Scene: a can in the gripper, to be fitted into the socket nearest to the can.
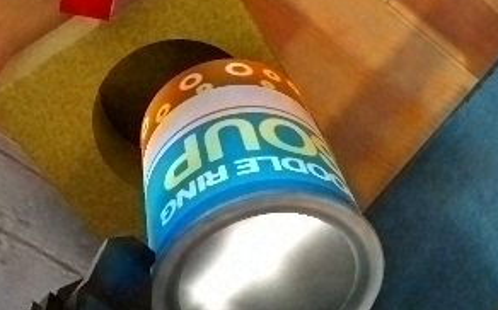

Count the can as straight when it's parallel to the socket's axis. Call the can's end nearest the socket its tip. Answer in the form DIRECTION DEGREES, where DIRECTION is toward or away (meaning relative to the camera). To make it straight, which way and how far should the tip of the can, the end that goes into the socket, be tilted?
away 9

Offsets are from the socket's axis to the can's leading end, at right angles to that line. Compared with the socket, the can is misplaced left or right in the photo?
Right

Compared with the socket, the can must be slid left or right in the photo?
Left

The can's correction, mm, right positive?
-16.5 mm

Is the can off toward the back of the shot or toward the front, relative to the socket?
Toward the back

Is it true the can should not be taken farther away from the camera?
Yes
